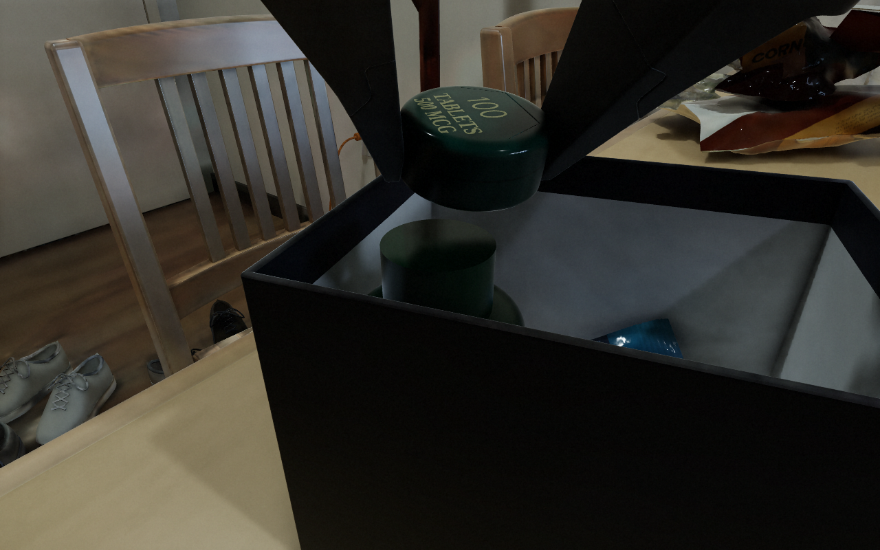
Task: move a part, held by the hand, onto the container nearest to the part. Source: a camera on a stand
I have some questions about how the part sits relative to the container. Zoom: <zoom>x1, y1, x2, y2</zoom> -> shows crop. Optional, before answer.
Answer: <zoom>330, 80, 580, 330</zoom>
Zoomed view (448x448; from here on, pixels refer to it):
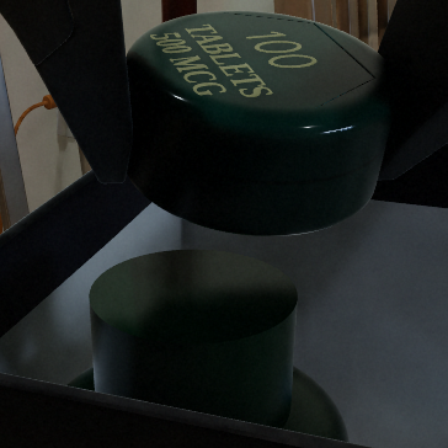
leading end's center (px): (249, 167)
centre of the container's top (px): (193, 292)
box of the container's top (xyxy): [89, 249, 297, 343]
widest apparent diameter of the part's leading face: 254 px
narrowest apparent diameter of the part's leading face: 127 px
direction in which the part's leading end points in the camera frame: [-0.08, 0.75, 0.65]
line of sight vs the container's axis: 63 degrees
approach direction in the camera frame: [0.00, 0.86, 0.50]
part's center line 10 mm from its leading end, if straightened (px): (251, 103)
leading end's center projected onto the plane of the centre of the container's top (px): (247, 246)

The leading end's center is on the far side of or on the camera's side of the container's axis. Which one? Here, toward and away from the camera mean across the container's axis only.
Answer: far side

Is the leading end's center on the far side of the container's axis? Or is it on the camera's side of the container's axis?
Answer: far side

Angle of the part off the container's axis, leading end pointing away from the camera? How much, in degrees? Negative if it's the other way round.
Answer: 10

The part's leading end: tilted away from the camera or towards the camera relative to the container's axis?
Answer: away

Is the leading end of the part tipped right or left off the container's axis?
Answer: left

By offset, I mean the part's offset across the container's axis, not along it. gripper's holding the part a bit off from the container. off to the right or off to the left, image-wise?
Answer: to the right

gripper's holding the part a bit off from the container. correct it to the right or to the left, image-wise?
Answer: to the left
